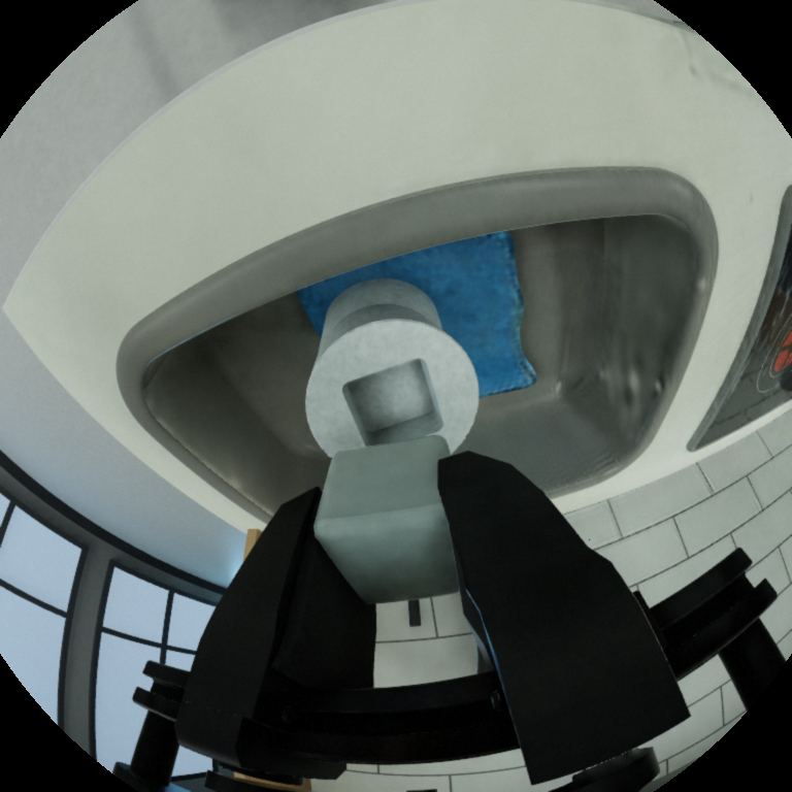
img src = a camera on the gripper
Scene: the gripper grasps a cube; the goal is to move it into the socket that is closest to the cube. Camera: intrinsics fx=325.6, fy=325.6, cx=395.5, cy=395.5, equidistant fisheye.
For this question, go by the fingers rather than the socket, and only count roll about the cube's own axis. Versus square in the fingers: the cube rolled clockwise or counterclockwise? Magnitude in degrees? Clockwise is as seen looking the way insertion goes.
8° clockwise

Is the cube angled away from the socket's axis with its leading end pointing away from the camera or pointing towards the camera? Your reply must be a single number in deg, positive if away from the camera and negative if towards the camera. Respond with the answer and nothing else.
2

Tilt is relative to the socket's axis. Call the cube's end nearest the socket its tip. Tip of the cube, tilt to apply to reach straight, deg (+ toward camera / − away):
2°

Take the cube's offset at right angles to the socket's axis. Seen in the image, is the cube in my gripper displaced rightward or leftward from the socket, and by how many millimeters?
Leftward, 4.2 mm

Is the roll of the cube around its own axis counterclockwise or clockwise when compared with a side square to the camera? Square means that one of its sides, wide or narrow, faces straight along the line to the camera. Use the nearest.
Counterclockwise

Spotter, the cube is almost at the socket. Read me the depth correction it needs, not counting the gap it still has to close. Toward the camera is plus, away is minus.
+1.3 mm

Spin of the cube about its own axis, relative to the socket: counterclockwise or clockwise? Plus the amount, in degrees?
6° clockwise

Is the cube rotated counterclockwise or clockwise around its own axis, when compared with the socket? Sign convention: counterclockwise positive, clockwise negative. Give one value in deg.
-6

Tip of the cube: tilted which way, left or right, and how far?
6° to the right

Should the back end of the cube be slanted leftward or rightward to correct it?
It should be slanted rightward.
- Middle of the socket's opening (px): (395,408)
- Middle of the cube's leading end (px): (397,484)
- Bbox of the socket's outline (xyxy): [339, 355, 445, 454]
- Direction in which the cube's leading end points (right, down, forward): [-0.01, -0.39, 0.92]
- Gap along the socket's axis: 3.53 cm
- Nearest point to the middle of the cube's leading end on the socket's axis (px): (414,475)
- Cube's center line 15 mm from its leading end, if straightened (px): (408,531)
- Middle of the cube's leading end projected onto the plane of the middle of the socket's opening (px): (383,415)
